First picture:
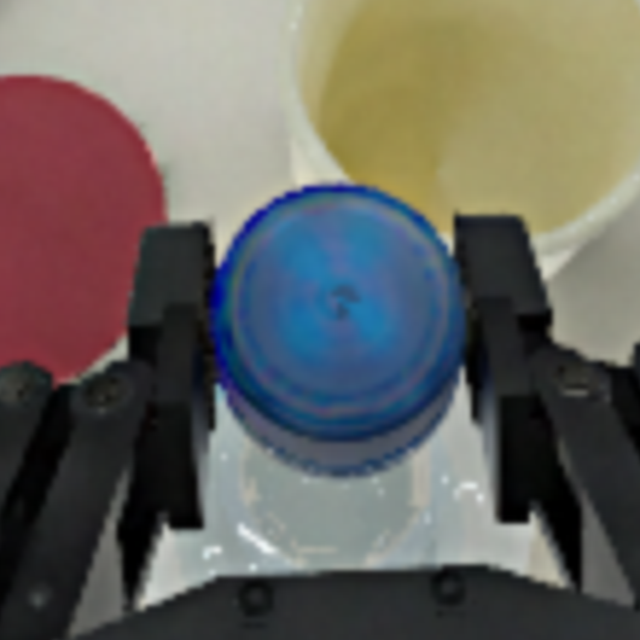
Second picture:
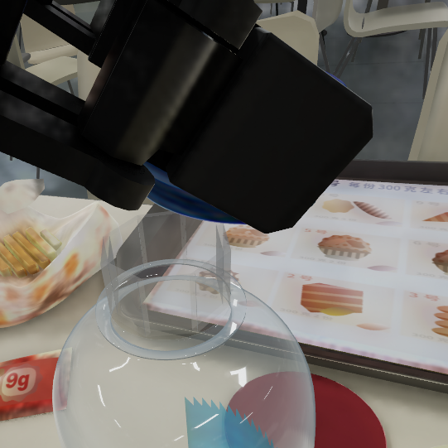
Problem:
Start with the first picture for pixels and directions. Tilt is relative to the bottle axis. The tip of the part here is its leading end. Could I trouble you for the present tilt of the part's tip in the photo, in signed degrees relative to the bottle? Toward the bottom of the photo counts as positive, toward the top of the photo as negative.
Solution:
+10°

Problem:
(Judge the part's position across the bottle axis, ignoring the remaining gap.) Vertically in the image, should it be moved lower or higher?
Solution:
Lower

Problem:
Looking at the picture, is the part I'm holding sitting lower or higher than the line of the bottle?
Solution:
higher

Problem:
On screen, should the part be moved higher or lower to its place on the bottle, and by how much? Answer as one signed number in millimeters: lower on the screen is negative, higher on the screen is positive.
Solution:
-11.4 mm
